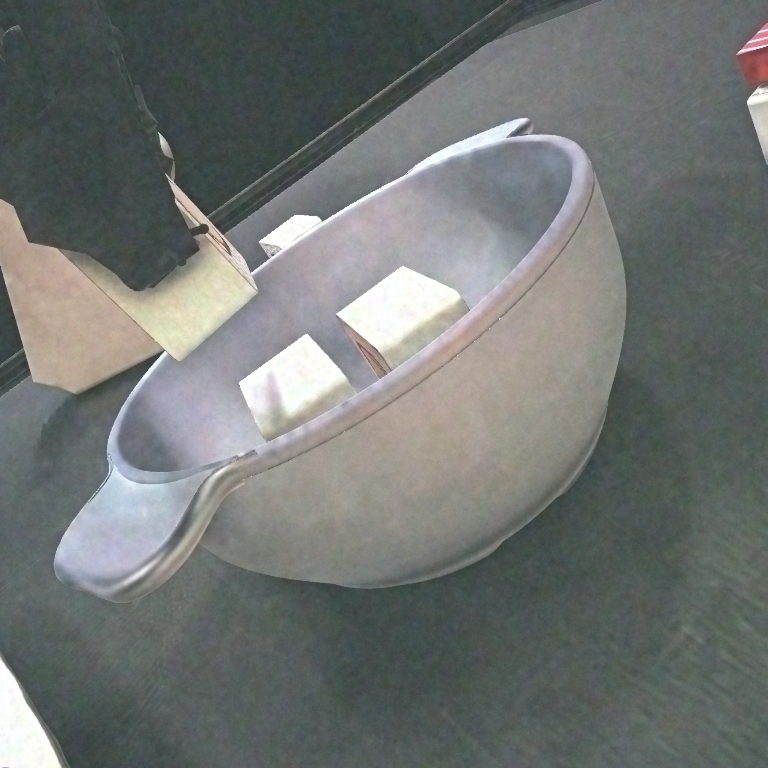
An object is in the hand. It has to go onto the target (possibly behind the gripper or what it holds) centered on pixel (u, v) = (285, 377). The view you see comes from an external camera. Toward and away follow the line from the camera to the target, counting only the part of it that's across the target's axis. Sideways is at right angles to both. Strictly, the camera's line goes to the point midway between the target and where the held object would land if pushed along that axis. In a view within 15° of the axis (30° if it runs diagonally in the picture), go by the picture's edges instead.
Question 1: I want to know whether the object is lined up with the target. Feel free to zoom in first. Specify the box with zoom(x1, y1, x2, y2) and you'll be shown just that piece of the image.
zoom(110, 120, 540, 550)
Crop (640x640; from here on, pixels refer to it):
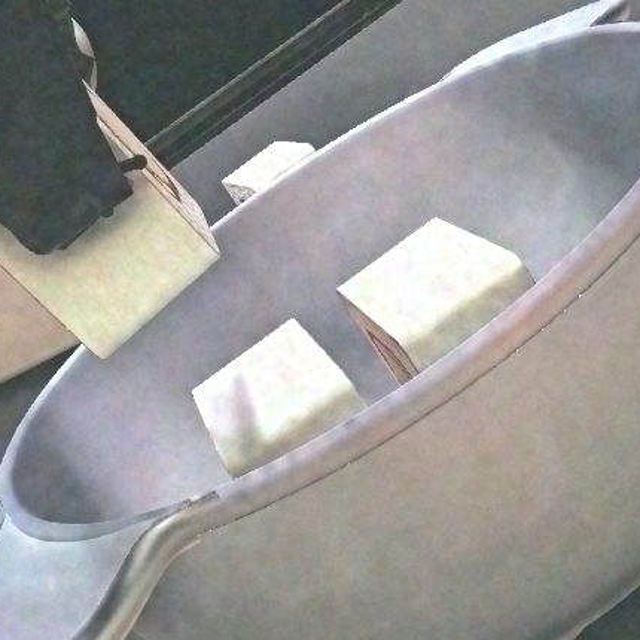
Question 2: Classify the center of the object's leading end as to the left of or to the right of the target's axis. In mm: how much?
9 mm right
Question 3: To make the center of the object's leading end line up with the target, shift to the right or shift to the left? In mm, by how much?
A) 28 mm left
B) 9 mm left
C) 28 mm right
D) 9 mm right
B
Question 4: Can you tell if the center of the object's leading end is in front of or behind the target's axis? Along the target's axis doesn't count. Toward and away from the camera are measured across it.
Behind
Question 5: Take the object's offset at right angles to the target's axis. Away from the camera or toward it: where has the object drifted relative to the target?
Away from it
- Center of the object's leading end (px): (279, 311)
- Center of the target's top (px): (260, 383)
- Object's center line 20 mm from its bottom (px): (189, 215)
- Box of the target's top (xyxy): [187, 315, 349, 467]
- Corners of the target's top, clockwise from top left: (187, 391), (292, 315), (349, 374), (222, 467)
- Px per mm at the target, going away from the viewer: 2.3
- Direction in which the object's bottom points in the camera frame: [0.61, 0.67, 0.42]
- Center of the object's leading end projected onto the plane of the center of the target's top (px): (302, 343)
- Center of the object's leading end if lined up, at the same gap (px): (236, 351)
